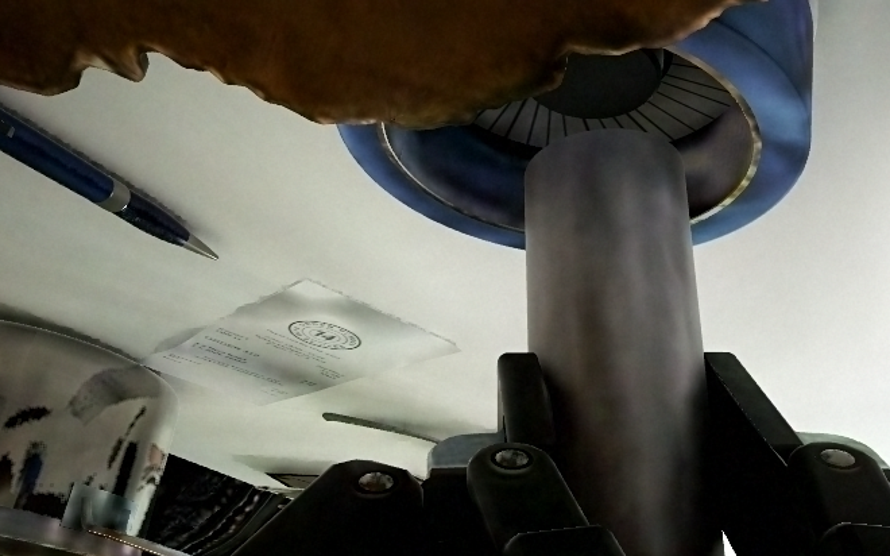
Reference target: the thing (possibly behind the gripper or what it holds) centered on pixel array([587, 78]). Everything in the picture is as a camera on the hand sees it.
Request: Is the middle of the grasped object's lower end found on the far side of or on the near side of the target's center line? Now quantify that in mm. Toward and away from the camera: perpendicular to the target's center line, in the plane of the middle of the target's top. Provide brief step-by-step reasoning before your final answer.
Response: Leading end at (603, 175), target at (587, 78)
Gap along the axis ≈ 20.0 mm
Pushed straight on, it lands at (613, 93)
Its miss has a component of 12.6 px to the far side
Scale that way ≈ 3.05 px/mm
Offset = 12.6 / 3.05 = 4.1 mm
Final answer: far side, 4.1 mm
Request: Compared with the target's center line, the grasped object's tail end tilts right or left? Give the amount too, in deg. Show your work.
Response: Leading end at (603, 175)
50 mm back along its center line: (618, 415)
If it were straight, that would be at (574, 414)
The difference has a component of 43.1 px right
At about 5.68 px/mm, that's 43.1 / 5.68 = 7.6 mm
Its tail end leans asin(7.6 / 50) = 9° that way, so its leading end points left
Final answer: right, 9 degrees
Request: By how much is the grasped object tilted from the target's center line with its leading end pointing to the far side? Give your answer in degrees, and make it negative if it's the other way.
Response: 1
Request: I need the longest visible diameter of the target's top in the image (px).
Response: 145 px
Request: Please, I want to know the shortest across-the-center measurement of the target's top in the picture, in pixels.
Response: 91 px
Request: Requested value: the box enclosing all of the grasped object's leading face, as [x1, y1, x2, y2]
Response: [524, 128, 683, 216]
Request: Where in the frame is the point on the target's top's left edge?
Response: (514, 71)
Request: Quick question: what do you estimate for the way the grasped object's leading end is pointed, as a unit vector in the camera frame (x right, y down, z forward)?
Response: [0.01, -0.91, 0.41]
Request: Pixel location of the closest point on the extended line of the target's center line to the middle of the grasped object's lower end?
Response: (576, 161)
